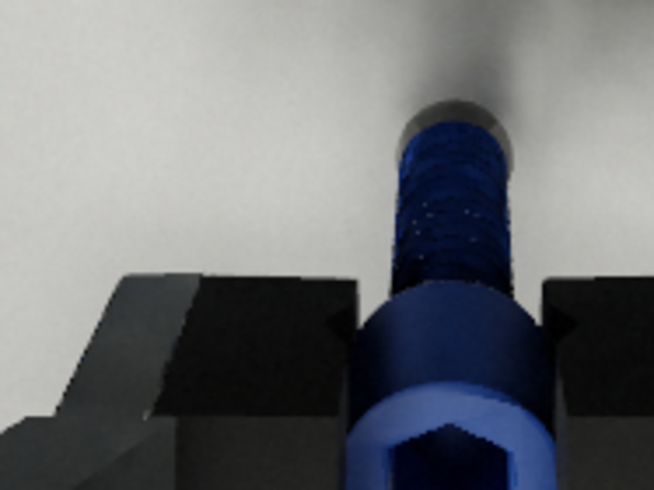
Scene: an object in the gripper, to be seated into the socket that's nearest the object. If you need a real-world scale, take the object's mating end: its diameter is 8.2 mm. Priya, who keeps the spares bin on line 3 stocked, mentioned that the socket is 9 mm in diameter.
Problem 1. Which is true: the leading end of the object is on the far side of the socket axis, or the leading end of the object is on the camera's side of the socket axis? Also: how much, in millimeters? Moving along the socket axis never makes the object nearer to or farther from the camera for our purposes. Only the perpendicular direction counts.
Camera's side, 0.4 mm

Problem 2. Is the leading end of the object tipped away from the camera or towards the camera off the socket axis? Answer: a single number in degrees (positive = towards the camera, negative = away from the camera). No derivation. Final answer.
11

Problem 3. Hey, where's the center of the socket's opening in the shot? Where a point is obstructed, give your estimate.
(454, 159)

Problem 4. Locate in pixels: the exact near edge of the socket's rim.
(455, 100)

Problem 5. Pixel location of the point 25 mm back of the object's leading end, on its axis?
(450, 432)

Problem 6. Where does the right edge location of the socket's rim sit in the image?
(512, 160)

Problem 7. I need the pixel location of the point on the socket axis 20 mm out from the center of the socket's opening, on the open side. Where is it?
(453, 293)

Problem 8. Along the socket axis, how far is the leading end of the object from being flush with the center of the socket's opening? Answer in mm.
2.1 mm

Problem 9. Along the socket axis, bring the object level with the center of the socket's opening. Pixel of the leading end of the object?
(453, 153)

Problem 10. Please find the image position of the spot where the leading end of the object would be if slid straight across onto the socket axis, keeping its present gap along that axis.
(454, 170)

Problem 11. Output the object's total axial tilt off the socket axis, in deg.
11 deg
